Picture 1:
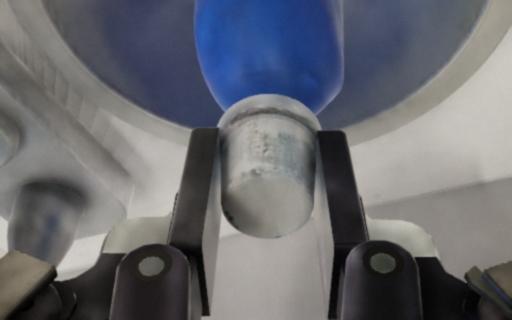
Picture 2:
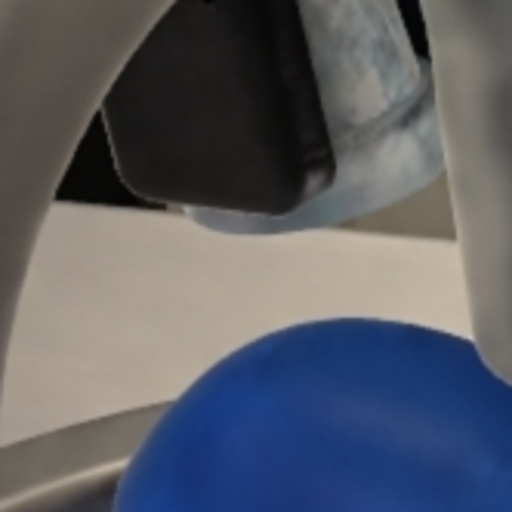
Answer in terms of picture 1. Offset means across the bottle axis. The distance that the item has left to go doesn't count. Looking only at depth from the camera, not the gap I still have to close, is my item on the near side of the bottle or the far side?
It's on the near side.

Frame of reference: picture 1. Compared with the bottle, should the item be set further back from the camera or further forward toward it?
Further back

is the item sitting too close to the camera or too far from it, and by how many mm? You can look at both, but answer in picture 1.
too close to the camera, 2.8 mm

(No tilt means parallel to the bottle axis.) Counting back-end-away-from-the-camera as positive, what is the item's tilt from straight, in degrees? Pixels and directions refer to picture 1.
-13 degrees

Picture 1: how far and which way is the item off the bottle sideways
0.8 mm right
